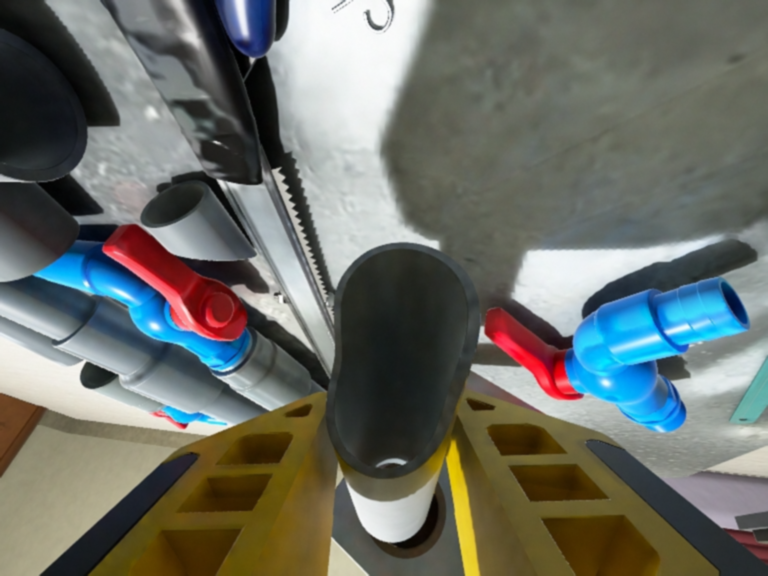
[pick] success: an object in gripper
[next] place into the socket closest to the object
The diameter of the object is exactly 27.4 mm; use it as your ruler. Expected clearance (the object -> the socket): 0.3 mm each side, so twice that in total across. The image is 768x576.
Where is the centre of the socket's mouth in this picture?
[404, 506]

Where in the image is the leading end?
[392, 497]

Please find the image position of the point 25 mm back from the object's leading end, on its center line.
[391, 477]

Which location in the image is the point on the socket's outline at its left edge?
[370, 507]

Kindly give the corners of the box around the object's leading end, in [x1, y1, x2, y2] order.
[355, 458, 429, 542]

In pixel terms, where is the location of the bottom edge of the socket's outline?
[405, 548]

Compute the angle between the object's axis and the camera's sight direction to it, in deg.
13

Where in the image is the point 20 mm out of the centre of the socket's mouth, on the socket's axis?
[399, 501]

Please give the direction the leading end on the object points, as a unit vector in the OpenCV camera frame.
[0.02, 0.69, 0.73]

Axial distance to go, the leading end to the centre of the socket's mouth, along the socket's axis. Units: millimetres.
Can't tell exactly from nearly end-on: roughly 15 to 34 mm. A side view would settle it.

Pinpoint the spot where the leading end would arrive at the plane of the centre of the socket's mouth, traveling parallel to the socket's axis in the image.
[398, 503]

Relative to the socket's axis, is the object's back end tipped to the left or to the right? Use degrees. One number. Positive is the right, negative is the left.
7

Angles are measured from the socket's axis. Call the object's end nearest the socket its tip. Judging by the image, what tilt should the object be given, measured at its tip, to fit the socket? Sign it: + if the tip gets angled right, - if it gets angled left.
7°

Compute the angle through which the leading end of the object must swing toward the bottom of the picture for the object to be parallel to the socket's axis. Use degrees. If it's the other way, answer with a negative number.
-7

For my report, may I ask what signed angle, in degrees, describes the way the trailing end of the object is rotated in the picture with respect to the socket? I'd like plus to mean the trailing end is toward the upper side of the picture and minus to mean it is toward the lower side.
+7°

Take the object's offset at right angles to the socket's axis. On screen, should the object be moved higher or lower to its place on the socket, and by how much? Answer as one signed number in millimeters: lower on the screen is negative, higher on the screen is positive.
-1.1 mm

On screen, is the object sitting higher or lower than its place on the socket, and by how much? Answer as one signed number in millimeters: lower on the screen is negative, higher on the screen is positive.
+1.1 mm

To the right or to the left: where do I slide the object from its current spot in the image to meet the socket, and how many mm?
To the right, 2.5 mm

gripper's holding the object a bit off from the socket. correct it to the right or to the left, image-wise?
to the right
